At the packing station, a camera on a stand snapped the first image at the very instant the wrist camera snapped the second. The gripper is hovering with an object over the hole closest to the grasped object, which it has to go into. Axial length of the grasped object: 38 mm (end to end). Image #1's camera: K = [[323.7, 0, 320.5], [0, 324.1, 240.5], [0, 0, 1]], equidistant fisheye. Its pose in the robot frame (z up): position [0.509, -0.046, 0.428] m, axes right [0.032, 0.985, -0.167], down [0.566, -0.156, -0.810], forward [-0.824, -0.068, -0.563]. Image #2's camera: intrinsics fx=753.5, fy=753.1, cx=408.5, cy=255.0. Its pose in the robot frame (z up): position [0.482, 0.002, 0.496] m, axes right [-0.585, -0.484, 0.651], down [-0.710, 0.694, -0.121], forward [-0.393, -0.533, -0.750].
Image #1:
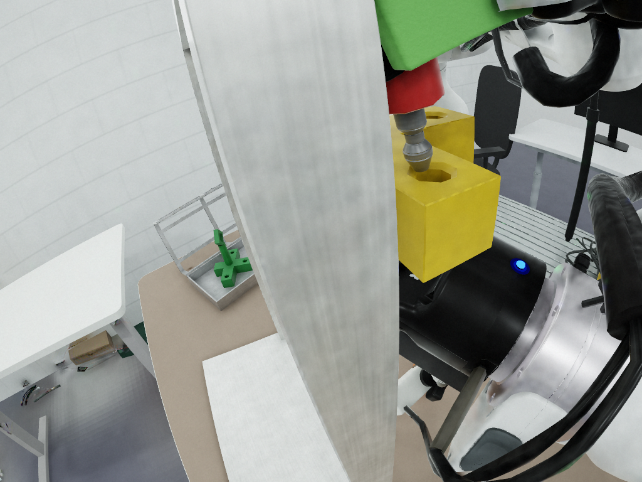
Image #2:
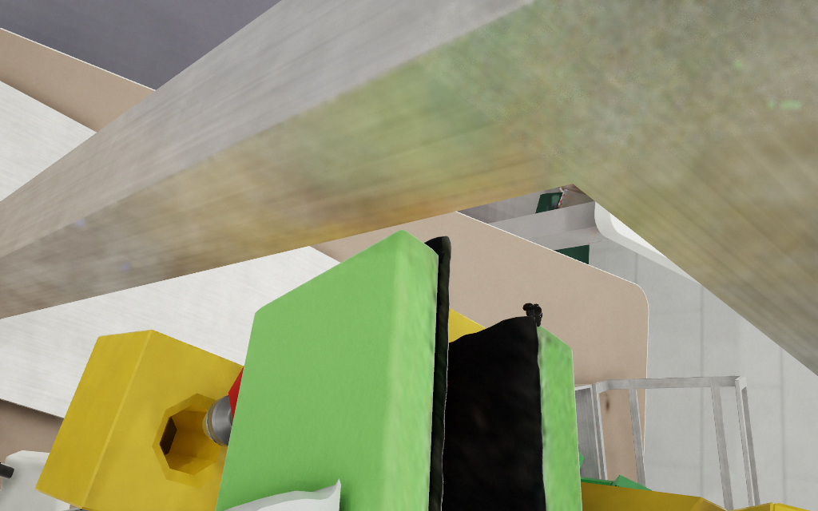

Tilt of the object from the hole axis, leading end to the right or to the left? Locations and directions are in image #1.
Right
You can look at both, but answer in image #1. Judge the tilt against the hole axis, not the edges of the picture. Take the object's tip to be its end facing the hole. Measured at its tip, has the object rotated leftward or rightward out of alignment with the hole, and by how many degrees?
Rightward, 9°
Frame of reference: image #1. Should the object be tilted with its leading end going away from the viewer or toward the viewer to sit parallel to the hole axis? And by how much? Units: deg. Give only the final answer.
Toward, 5°
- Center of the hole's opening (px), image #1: (432, 171)
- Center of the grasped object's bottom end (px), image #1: (421, 169)
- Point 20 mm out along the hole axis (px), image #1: (429, 88)
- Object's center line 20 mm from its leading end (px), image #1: (402, 89)
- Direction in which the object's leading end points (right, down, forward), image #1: [0.33, 0.75, 0.58]
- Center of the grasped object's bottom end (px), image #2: (213, 425)
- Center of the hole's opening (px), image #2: (197, 440)
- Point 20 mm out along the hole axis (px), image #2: (271, 450)
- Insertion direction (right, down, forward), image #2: [-0.65, 0.12, 0.75]
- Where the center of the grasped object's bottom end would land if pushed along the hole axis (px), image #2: (210, 424)
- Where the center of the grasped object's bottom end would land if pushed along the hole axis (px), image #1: (421, 172)
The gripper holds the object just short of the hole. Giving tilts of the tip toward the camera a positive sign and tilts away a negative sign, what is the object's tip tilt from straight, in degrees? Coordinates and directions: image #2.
+3°
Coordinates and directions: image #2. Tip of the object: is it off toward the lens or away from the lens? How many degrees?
Toward the lens, 3°
